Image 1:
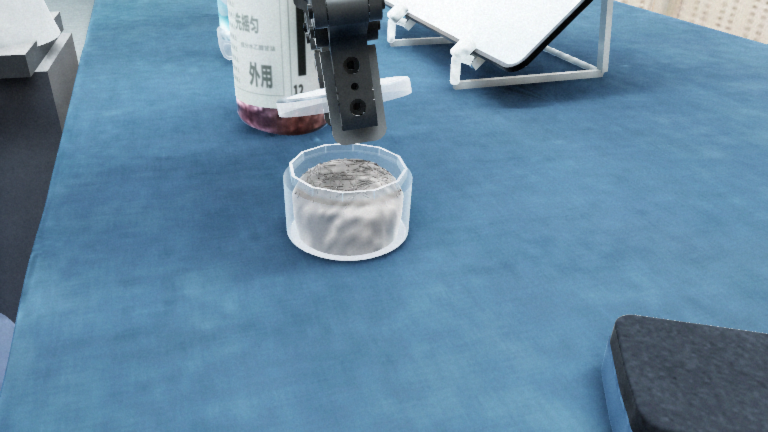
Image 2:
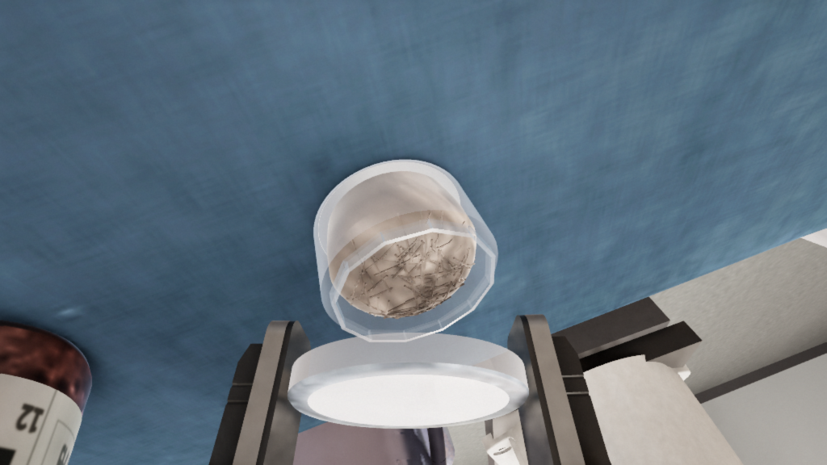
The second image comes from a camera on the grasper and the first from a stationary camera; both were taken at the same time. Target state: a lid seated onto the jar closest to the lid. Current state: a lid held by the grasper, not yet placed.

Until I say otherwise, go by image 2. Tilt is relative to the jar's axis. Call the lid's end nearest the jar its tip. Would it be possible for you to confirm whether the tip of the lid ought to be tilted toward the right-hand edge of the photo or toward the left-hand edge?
It ought to be tilted toward the left-hand edge.
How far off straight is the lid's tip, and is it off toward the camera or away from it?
8°, toward the camera
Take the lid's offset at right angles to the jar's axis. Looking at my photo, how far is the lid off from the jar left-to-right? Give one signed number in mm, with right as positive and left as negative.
-10.4 mm
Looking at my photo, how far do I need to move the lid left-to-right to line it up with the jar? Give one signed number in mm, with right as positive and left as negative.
+10.4 mm
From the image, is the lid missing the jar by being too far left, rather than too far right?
Yes
